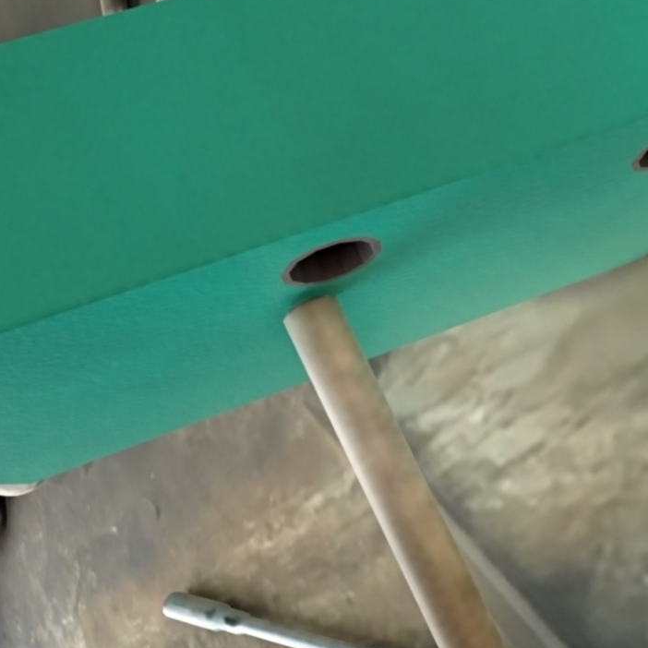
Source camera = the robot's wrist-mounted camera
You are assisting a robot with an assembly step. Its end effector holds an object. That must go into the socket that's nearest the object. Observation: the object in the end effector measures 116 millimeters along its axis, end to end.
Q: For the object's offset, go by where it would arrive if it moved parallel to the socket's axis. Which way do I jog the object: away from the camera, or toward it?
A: toward
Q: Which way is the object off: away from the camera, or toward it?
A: away
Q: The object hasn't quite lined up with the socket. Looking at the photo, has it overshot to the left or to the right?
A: It has overshot to the left.
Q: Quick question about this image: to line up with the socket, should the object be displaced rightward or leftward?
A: It should be displaced rightward.
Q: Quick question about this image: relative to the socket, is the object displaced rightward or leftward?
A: It's displaced leftward.
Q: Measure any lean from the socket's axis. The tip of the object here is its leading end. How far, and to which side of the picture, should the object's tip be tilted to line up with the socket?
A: 4° to the right
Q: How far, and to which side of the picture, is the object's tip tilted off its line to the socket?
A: 4° to the left
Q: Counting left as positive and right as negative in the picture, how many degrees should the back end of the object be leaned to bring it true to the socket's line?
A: 4°
